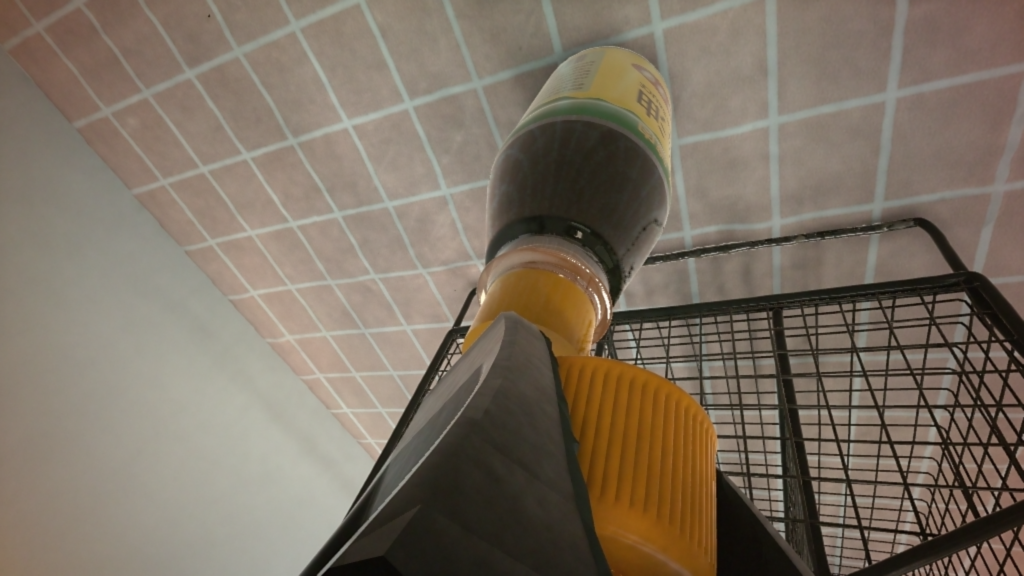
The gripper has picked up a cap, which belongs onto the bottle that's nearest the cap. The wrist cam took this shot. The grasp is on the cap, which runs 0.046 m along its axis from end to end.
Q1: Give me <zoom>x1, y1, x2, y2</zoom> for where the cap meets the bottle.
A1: <zoom>410, 26, 960, 576</zoom>
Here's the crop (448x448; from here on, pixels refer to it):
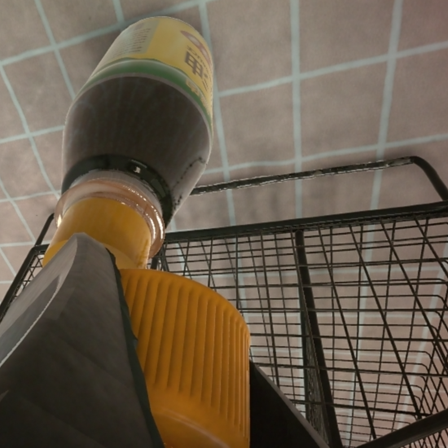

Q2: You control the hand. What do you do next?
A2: Move the cap 14.4 mm to the left and 14.3 mm further from the camera. Then guide it straight on.

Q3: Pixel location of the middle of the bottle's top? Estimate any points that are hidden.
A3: (91, 277)

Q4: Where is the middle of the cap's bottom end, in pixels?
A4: (152, 327)

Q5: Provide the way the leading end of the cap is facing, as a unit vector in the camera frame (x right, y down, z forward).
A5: [0.27, -0.64, 0.72]

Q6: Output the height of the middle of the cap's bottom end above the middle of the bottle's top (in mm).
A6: 19.3 mm

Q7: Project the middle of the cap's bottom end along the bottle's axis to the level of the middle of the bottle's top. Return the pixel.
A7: (163, 251)
